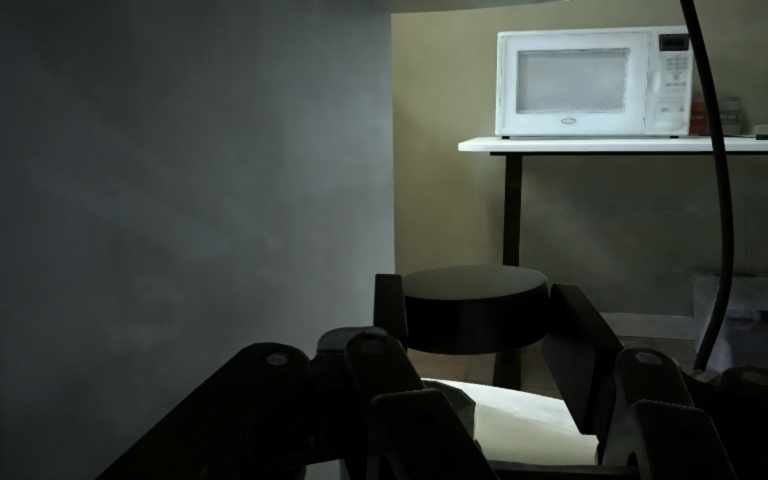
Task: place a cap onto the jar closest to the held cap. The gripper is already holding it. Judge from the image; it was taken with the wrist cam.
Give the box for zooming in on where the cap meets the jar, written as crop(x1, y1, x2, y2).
crop(290, 100, 670, 480)
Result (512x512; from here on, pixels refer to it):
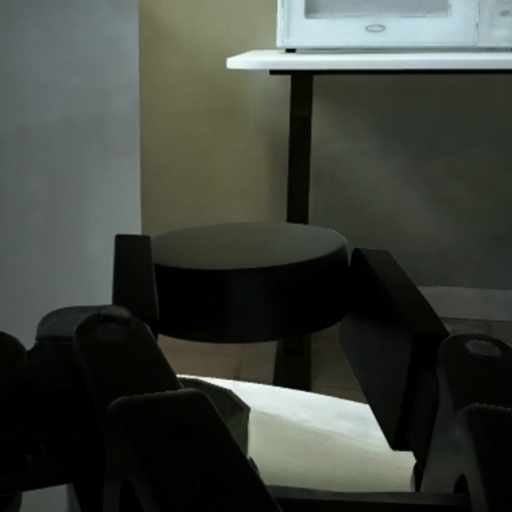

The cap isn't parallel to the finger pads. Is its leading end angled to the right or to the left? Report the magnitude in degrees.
8 degrees right

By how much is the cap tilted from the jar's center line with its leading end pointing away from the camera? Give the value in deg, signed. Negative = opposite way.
-1

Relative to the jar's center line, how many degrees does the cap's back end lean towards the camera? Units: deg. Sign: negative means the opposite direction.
-1

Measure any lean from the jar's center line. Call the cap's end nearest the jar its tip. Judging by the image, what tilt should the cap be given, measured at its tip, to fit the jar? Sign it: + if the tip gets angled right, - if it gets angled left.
-4°

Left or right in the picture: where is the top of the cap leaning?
Left
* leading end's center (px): (241, 309)
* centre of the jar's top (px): (161, 411)
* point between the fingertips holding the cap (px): (243, 283)
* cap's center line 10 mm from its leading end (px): (238, 263)
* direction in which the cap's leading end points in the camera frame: [0.08, 0.98, 0.15]
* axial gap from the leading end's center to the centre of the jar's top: 23 mm
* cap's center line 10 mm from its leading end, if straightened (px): (241, 263)
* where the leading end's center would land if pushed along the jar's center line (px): (239, 413)
